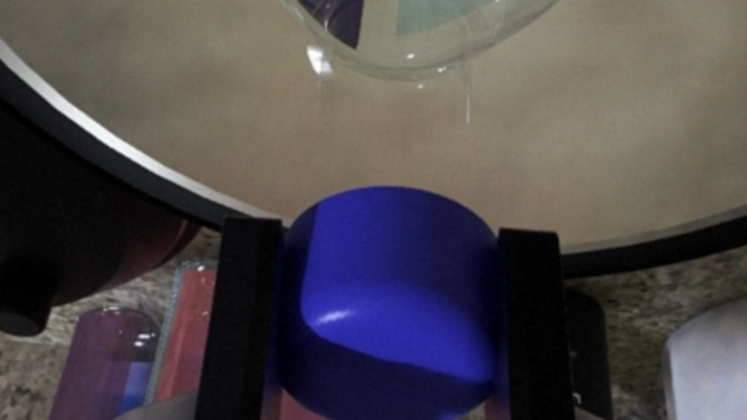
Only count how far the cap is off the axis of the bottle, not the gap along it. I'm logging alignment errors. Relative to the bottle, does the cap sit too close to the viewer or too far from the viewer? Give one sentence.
It sits too close to the viewer.

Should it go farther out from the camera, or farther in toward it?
Farther out from the camera, 2 mm.

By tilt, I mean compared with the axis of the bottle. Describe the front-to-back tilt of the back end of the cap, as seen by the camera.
Leaning toward the camera

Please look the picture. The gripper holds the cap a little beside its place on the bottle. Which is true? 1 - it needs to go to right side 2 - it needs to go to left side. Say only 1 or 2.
2
